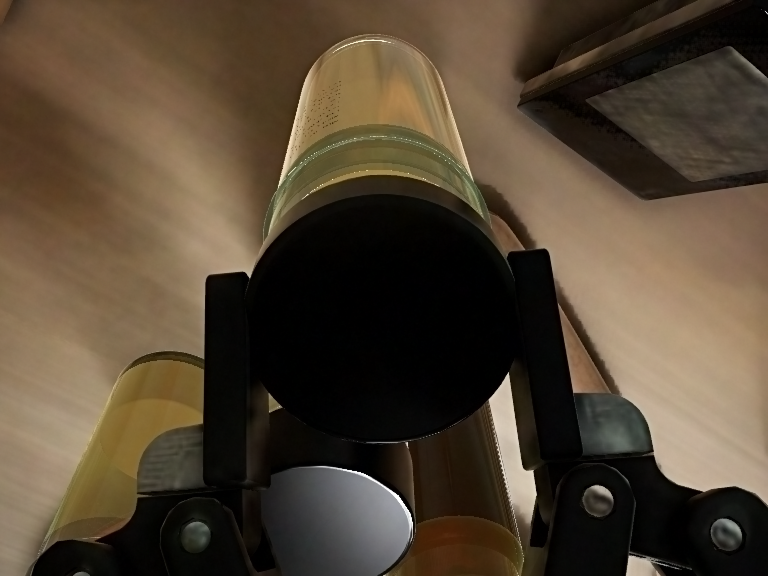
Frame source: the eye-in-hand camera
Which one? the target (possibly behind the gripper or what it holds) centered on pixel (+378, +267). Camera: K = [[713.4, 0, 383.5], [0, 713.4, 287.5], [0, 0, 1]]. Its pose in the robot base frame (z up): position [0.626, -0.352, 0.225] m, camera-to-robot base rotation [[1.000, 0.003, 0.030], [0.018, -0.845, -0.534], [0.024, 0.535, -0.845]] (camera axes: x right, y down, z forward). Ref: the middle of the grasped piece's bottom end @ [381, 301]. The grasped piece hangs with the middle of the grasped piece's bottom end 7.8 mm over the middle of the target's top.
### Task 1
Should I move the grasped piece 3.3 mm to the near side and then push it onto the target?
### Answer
Not yet. Tilt the grasped piece's tail end 8.8 deg to the far side, pivoting on its leading end. Then make that move, and guide it straight on.
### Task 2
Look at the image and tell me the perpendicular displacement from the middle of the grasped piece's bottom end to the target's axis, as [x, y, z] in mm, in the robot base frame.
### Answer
[-0.5, 3.3, 0.0]
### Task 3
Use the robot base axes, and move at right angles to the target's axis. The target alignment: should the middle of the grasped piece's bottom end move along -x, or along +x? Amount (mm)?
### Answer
0.5 mm -x
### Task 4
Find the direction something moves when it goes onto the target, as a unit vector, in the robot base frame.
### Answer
[0.00, 0.00, -1.00]
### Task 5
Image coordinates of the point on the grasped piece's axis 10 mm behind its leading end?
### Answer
[382, 324]
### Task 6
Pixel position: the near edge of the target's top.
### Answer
[374, 159]
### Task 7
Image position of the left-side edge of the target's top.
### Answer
[264, 271]
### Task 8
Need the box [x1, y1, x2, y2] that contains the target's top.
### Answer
[265, 162, 490, 355]
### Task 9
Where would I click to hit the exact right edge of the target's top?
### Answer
[492, 263]
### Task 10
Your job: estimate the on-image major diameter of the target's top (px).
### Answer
225
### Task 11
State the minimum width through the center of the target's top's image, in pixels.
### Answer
193
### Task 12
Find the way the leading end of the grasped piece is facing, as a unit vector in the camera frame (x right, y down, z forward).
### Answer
[-0.01, -0.40, 0.92]
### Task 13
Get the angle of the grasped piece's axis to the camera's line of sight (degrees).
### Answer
24.7
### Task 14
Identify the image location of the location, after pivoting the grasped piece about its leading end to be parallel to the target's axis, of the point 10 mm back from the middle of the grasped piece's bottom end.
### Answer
[383, 331]
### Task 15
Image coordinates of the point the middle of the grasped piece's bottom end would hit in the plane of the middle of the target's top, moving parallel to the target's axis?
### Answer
[381, 280]
